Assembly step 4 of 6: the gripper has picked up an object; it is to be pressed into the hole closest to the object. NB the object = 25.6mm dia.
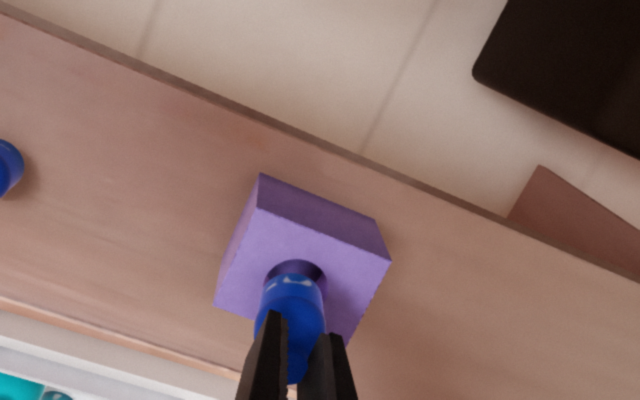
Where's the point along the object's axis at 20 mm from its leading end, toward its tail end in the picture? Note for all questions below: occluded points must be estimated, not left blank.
(290,330)

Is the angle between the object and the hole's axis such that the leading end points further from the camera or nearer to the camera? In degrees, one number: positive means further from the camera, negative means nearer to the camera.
-5

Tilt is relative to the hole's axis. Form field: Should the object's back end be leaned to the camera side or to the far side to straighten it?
The back end should be leaned 5° to the camera side.

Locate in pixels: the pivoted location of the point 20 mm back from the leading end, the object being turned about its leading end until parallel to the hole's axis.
(292,325)

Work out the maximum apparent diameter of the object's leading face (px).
62

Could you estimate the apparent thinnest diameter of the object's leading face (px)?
51

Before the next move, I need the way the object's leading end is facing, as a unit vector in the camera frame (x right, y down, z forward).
[-0.02, -0.42, 0.91]

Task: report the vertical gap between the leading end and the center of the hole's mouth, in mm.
18

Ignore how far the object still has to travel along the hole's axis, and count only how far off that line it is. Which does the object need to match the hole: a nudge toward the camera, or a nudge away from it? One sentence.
It needs a nudge away from the camera.

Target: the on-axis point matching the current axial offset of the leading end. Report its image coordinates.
(296,310)

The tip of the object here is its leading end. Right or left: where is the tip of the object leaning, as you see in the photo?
right

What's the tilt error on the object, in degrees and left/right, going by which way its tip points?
3° right

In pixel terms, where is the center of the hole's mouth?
(295,289)

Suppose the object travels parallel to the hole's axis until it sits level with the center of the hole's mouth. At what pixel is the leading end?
(290,277)

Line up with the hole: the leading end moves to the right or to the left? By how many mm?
2 mm right

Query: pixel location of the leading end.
(291,298)

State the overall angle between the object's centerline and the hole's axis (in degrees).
6
